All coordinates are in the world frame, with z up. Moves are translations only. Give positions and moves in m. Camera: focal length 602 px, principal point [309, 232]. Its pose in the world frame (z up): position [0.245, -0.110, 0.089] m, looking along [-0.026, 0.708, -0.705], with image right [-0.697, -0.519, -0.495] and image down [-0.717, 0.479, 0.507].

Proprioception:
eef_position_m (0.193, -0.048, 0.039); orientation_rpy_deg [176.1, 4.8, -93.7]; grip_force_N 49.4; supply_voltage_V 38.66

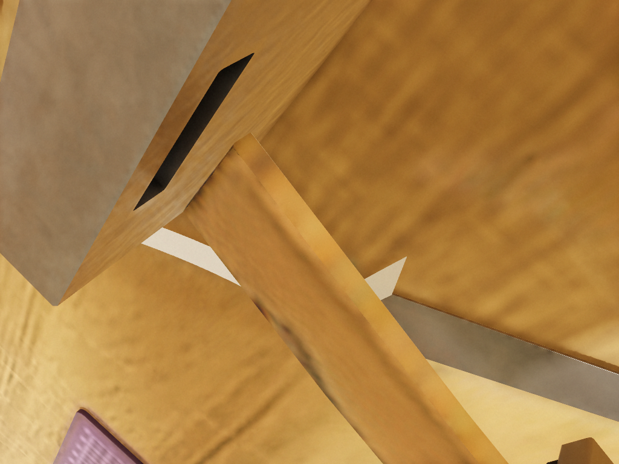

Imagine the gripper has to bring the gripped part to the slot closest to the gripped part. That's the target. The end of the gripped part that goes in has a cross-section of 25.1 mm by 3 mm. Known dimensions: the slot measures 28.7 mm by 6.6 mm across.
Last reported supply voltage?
38.66 V
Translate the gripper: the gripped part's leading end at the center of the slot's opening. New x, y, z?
(0.197, -0.051, 0.041)
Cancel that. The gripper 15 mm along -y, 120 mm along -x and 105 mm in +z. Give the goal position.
(0.073, -0.063, 0.144)
